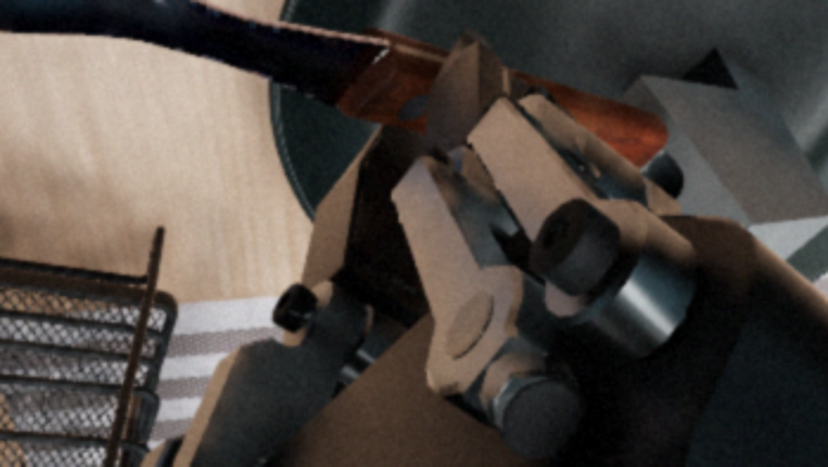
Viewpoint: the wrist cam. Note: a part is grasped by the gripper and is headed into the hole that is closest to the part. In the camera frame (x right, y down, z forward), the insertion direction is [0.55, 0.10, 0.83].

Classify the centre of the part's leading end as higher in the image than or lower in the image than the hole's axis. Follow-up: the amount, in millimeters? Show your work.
Leading end at (638, 144), hole at (646, 187)
Gap along the axis ≈ 3.6 mm
Pushed straight in, it lands at (646, 145)
Its miss has a component of 42.9 px up in the image
Scale that way ≈ 4.25 px/mm
Offset = 42.9 / 4.25 = 10.1 mm
So: higher, 10.1 mm
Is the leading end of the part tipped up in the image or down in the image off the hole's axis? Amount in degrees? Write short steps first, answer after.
Leading end at (638, 144)
50 mm back along its center line: (524, 114)
If it were straight, that would be at (517, 139)
The difference has a component of 25.3 px up in the image
At about 5.16 px/mm, that's 25.3 / 5.16 = 4.9 mm
Its rear end leans asin(4.9 / 50) = 6° that way, so its leading end points down in the image
So: down, 6°
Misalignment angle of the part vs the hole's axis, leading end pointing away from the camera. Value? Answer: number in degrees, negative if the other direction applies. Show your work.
If it were straight, the part would be seen about 28° from end-on
It's seen about 27° from end-on
Its rear end leans 28 - 27 = 1° closer to the camera, so its leading end points farther from the camera
So: 1
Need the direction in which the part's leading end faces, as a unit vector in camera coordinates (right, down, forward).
[0.52, 0.20, 0.83]
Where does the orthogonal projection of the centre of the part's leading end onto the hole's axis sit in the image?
(638, 188)
